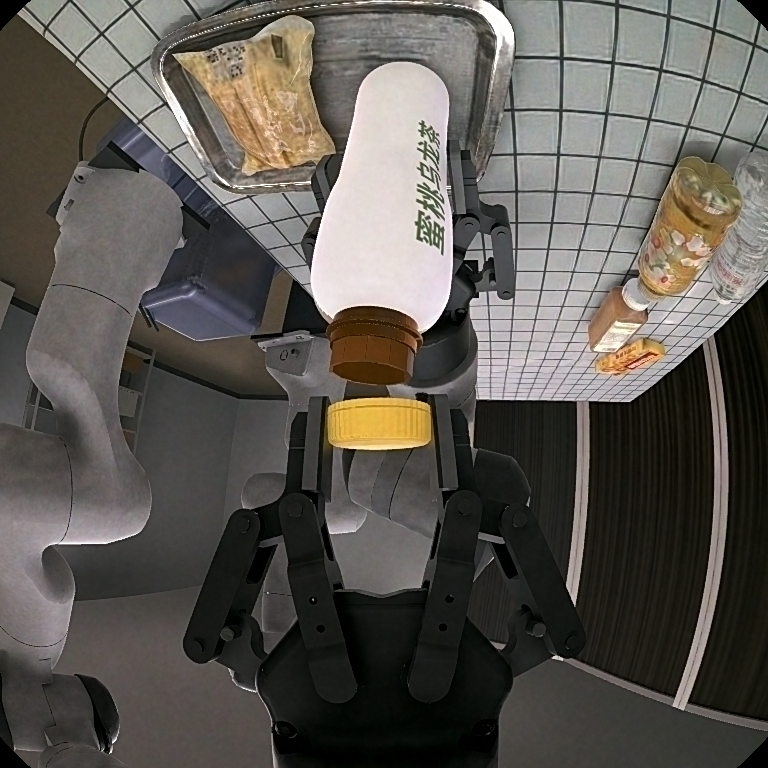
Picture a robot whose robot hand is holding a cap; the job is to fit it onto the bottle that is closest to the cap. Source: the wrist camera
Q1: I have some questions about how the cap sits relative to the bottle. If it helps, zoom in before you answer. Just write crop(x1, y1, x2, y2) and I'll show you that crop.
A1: crop(290, 320, 480, 510)
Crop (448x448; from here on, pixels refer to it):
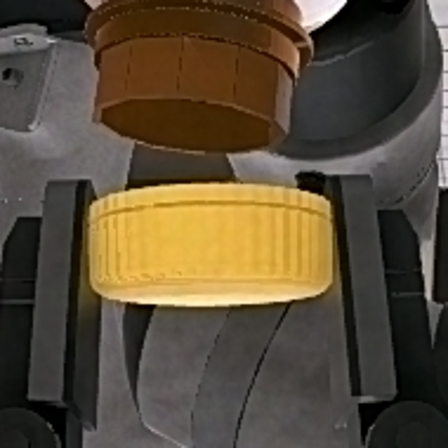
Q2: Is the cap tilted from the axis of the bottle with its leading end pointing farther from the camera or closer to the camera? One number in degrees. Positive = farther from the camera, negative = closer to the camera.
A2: 1
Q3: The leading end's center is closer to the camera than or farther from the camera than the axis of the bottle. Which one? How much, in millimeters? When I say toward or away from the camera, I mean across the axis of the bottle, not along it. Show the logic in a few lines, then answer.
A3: Leading end at (210, 210), bottle at (188, 128)
Gap along the axis ≈ 14.7 mm
Pushed straight on, it lands at (219, 124)
Its miss has a component of 6.7 px closer to the camera
Scale that way ≈ 1.65 px/mm
Offset = 6.7 / 1.65 = 4.1 mm
So: 4.1 mm closer
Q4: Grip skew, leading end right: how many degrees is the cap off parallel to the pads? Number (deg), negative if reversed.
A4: 0
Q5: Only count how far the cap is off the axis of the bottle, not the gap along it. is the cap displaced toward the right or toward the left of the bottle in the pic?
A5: toward the right
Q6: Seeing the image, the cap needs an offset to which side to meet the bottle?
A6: The left
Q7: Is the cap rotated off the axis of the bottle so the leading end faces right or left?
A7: Left
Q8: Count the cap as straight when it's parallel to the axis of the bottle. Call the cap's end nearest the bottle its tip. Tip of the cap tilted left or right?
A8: Left
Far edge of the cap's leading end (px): (206, 232)
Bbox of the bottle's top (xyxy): [92, 95, 287, 154]
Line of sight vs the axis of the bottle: 74°
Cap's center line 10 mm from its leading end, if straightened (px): (204, 271)
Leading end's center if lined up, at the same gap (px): (179, 211)
